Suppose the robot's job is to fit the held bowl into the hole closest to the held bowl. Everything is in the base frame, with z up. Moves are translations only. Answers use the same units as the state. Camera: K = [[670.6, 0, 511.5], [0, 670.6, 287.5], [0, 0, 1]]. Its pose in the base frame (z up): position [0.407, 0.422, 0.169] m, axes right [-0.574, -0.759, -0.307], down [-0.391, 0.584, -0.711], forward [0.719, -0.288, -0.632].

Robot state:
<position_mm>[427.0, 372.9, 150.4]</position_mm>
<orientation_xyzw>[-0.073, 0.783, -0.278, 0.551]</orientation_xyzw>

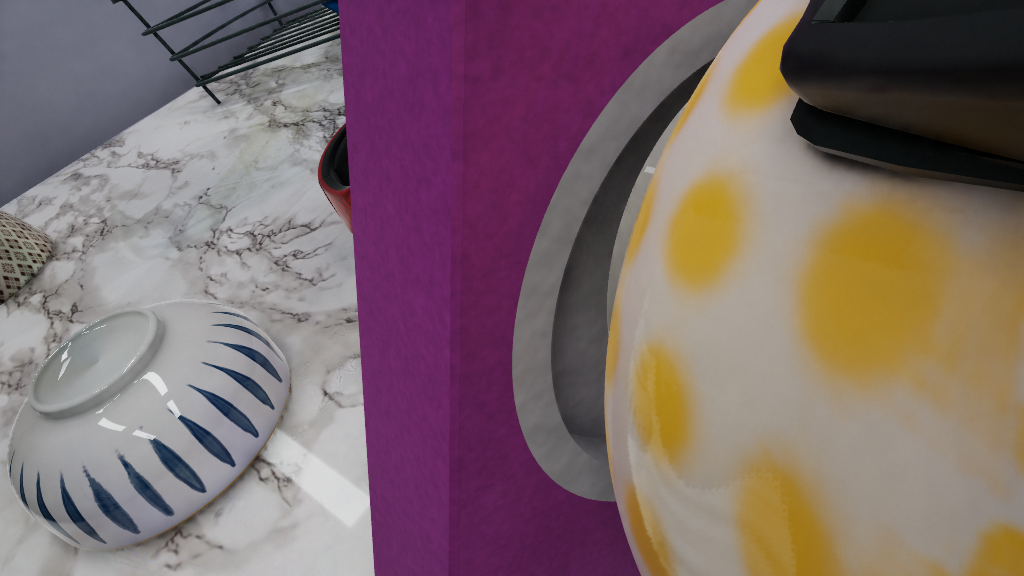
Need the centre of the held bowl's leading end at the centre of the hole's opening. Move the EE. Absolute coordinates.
[431.2, 368.7, 138.4]
